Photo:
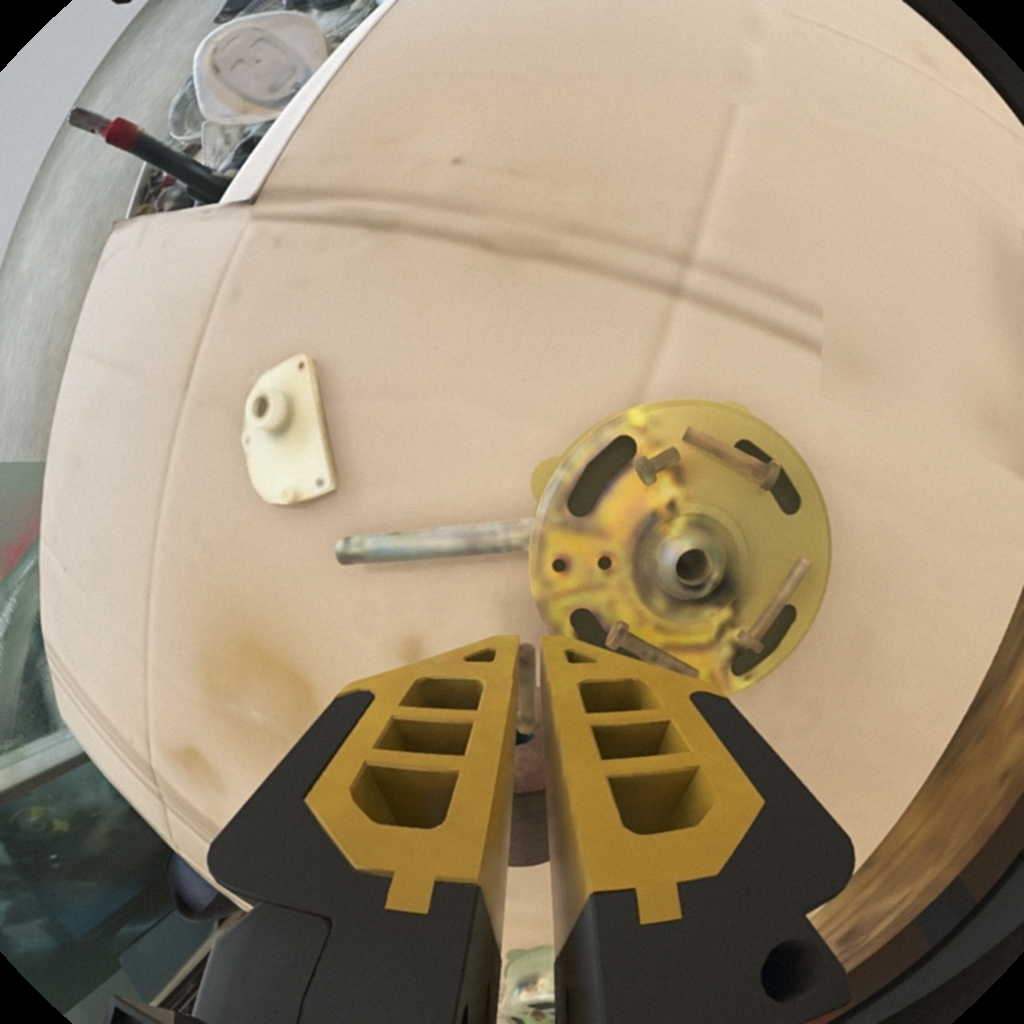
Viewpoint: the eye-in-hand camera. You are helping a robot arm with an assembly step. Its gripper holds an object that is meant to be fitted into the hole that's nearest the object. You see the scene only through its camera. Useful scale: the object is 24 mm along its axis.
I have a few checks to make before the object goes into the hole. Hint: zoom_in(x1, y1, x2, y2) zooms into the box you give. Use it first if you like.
zoom_in(480, 600, 650, 770)
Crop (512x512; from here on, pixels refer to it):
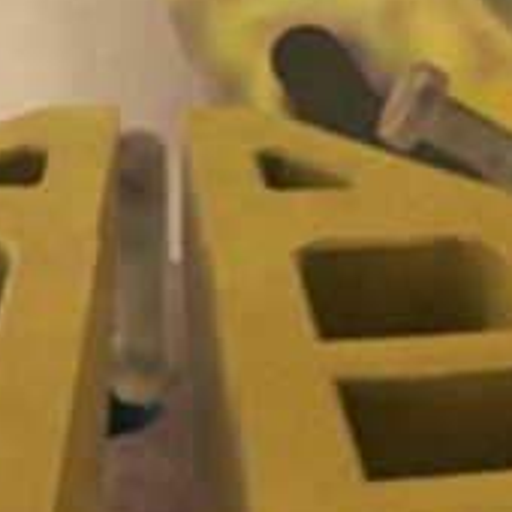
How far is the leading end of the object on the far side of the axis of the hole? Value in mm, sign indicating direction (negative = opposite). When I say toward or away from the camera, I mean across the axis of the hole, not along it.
-1.8
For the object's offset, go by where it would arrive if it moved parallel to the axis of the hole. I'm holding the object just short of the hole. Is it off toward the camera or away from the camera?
It's off toward the camera.
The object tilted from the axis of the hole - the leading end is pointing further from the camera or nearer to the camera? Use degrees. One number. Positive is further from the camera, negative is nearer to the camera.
6
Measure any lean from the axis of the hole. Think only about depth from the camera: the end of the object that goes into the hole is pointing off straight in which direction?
Away from the camera
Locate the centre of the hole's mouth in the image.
[110, 400]
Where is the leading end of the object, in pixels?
[147, 373]
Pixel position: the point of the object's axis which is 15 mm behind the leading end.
[142, 239]
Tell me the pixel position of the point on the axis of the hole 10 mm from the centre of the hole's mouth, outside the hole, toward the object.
[107, 311]
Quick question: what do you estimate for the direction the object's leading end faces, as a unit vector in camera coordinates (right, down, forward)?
[0.05, 0.91, 0.42]
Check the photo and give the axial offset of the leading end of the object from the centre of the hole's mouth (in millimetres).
4.9
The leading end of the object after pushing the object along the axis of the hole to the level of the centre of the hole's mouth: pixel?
[148, 415]
